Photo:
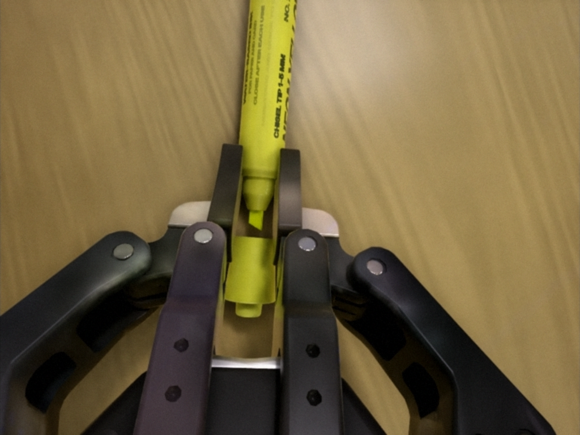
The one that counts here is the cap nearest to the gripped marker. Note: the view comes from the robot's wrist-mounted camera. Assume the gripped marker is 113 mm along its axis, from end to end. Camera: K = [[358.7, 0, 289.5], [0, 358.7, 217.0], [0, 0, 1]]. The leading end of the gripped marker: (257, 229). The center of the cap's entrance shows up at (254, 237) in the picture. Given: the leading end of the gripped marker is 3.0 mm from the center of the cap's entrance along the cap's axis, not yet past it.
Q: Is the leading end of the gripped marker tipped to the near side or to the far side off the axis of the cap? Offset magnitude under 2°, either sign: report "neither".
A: Far side
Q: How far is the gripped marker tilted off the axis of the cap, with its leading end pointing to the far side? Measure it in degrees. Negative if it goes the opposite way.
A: +8
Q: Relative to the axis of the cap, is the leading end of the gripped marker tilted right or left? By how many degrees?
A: 0°
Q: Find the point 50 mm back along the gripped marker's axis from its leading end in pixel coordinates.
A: (268, 94)
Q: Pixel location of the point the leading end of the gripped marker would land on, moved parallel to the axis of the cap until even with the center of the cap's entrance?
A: (256, 237)
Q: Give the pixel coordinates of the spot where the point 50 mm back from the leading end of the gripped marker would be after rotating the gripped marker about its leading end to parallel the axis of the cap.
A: (268, 100)
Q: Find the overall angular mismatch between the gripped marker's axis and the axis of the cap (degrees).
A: 8°
